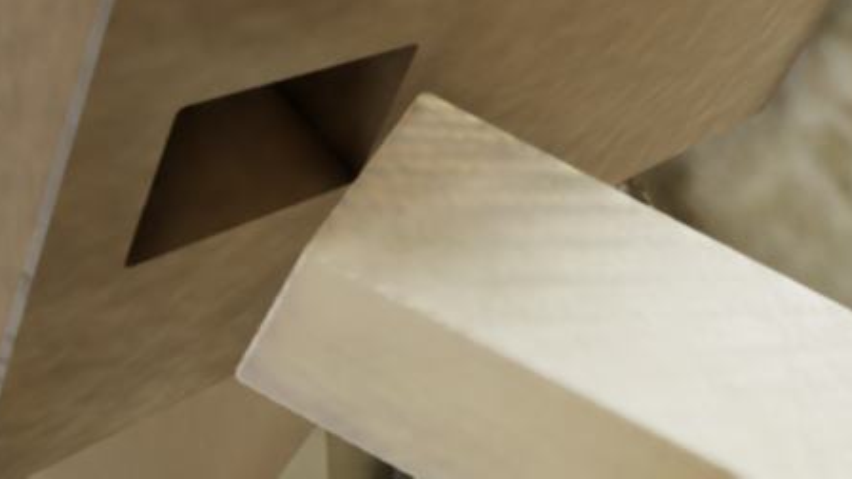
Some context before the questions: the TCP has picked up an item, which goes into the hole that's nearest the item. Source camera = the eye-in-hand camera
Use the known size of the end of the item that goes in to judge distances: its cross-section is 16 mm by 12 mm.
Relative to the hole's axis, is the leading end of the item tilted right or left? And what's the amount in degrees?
21° left
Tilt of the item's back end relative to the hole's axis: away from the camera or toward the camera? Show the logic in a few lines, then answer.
If it were straight, the item would be seen about 65° from end-on
It's seen about 84° from end-on
Its back end leans 84 - 65 = 19° away from the camera, so its leading end points toward the camera
Answer: away
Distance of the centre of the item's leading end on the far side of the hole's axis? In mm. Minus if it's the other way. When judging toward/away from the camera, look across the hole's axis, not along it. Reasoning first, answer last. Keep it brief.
Leading end at (328, 219), hole at (279, 149)
Gap along the axis ≈ 5.5 mm
Pushed straight in, it lands at (276, 154)
Its miss has a component of 1.7 px away from the camera
Scale that way ≈ 8.04 px/mm
Offset = 1.7 / 8.04 = 0.2 mm
Answer: 0.2
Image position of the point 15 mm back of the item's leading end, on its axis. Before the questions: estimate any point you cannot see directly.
(554, 343)
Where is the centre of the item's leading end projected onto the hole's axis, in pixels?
(332, 214)
